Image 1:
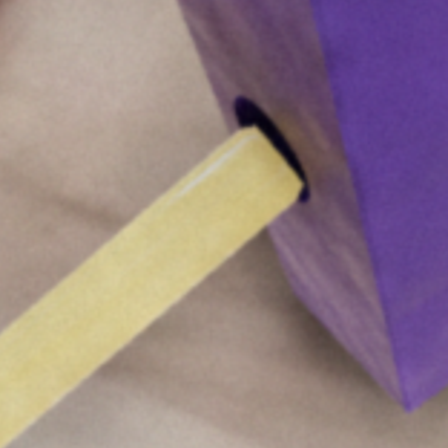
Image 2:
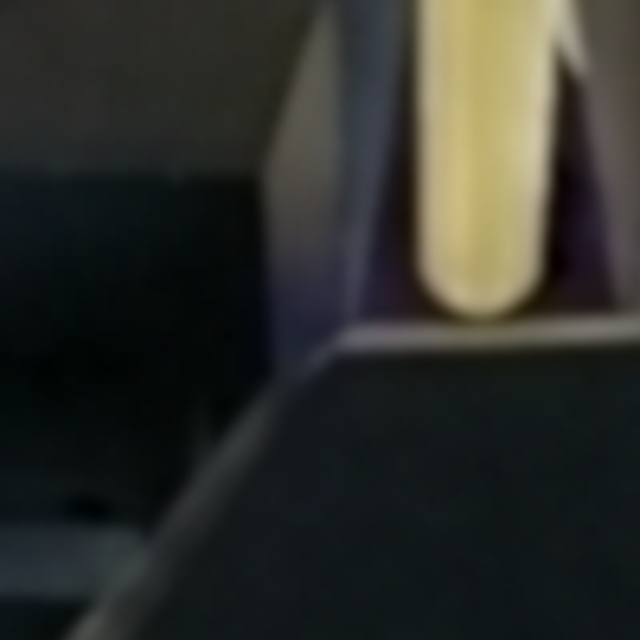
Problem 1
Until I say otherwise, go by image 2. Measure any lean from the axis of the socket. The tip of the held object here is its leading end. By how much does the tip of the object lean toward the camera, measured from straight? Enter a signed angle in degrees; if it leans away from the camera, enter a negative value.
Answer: 15.0°

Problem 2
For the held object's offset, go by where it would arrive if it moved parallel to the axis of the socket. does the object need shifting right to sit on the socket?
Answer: yes

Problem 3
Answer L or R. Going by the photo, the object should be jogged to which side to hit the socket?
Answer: R

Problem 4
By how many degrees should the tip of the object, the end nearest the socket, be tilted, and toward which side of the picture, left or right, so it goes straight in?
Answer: 2.6° to the left

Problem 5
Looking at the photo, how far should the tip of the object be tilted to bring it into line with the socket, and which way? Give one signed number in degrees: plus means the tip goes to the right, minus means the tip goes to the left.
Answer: -2.6°

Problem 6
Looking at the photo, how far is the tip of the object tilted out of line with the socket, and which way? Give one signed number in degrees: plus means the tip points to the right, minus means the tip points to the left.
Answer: 2.6°

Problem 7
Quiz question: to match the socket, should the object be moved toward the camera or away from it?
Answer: Away from it
